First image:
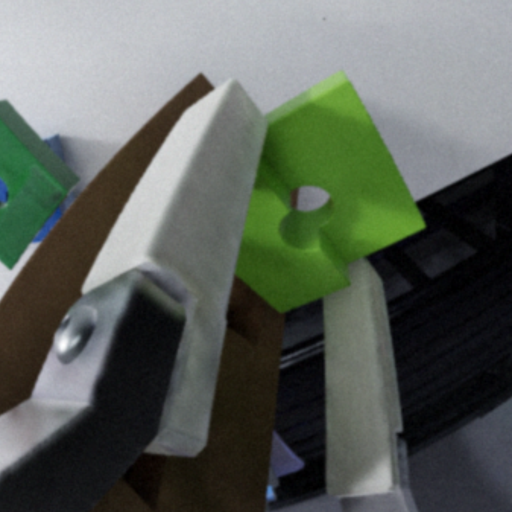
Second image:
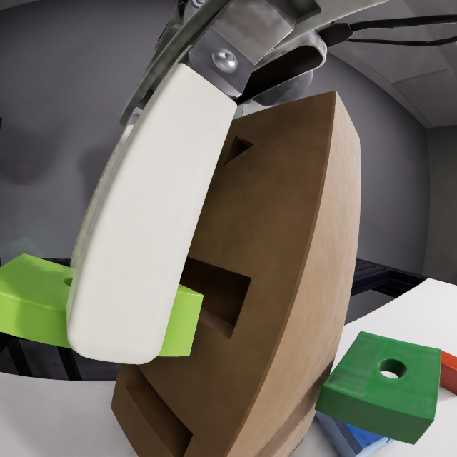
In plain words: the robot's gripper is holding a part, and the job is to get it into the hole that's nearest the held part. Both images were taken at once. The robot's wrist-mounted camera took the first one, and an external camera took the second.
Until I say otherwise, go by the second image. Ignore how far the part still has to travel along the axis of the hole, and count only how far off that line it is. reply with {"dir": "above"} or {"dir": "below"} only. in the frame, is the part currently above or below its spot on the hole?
{"dir": "below"}
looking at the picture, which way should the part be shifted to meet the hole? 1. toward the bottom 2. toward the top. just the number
2
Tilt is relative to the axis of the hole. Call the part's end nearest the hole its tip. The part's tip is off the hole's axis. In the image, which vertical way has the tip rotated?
Up
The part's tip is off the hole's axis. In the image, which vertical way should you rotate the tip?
Down
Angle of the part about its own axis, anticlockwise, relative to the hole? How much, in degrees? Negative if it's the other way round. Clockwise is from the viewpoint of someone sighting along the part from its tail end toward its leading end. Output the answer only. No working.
3
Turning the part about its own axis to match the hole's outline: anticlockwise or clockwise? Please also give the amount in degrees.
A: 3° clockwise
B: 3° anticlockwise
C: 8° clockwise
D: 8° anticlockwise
A
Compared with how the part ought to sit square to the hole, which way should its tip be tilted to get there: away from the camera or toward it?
Away from the camera
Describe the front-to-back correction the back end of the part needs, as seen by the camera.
Leaning toward the camera
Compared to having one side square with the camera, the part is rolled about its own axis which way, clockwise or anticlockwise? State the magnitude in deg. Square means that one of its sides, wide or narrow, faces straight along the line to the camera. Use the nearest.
13° clockwise
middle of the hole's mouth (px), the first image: (201, 276)
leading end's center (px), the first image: (232, 247)
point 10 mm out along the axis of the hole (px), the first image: (221, 265)
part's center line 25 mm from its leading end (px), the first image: (293, 216)
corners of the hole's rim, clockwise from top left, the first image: (146, 195), (264, 299), (256, 346), (118, 240)
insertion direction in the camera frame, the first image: [-0.80, 0.46, 0.38]
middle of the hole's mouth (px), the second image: (189, 284)
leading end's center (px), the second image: (159, 299)
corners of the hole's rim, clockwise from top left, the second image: (165, 248), (251, 277), (230, 339), (152, 286)
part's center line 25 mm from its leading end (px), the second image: (98, 288)
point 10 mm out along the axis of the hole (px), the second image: (169, 279)
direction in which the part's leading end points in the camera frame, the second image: [0.74, 0.29, 0.60]
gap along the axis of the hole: 10.8 mm
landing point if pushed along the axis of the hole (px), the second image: (180, 304)
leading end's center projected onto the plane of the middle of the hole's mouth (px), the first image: (211, 258)
